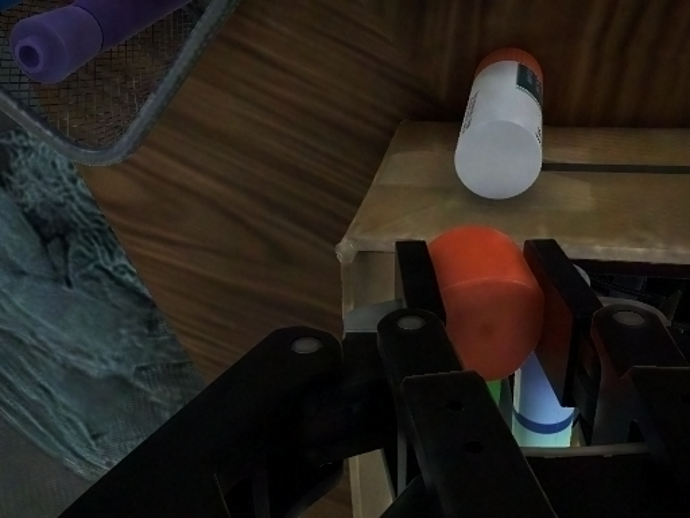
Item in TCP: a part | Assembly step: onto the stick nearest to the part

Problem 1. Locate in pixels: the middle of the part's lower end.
(469, 277)

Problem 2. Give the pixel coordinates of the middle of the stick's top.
(497, 160)

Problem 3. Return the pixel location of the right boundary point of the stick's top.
(541, 165)

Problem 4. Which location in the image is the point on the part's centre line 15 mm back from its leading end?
(479, 308)

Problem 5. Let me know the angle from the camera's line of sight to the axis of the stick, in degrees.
23

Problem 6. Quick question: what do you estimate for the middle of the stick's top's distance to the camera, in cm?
22.7 cm

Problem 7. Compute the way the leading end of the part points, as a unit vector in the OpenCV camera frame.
[0.01, -0.43, 0.90]

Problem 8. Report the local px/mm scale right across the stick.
3.3

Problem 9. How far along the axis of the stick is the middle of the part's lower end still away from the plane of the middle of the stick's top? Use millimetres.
57.7 mm

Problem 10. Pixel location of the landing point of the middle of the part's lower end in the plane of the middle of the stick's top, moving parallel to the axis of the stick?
(485, 178)

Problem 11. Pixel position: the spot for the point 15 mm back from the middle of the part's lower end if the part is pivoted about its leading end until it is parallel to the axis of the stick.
(464, 313)

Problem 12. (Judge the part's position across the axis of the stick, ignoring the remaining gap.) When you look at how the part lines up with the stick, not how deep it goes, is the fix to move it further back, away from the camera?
No

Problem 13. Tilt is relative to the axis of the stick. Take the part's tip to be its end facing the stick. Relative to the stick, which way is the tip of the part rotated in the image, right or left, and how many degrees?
Left, 12 degrees

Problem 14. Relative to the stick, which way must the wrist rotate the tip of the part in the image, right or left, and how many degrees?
Right, 12 degrees

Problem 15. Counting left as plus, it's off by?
2.8 mm

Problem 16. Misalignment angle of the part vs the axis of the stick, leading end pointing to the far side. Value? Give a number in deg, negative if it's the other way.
7
